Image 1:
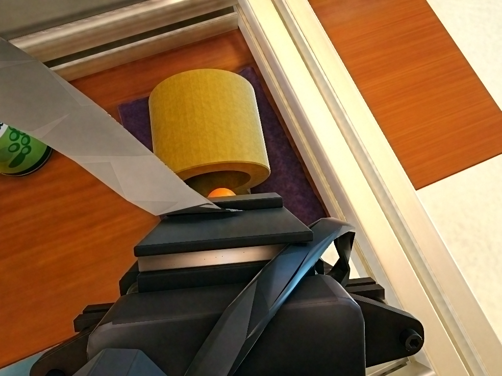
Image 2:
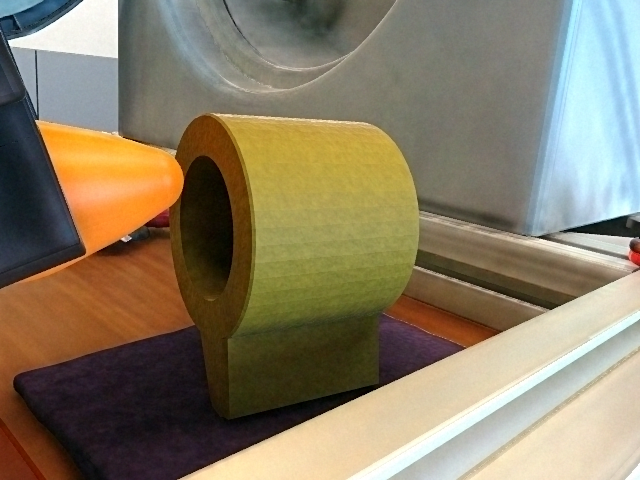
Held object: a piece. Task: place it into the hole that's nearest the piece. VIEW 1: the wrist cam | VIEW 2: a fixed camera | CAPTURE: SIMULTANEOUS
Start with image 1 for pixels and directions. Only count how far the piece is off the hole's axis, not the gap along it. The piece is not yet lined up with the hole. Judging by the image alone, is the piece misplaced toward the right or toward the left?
Toward the right
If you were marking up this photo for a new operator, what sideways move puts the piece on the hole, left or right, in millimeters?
Left, 1.9 mm
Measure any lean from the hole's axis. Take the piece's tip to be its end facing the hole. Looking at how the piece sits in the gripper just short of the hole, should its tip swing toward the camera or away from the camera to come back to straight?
Its tip should swing 9° away from the camera.
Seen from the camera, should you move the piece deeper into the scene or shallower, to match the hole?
Deeper
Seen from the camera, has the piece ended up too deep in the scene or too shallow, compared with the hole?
Too shallow
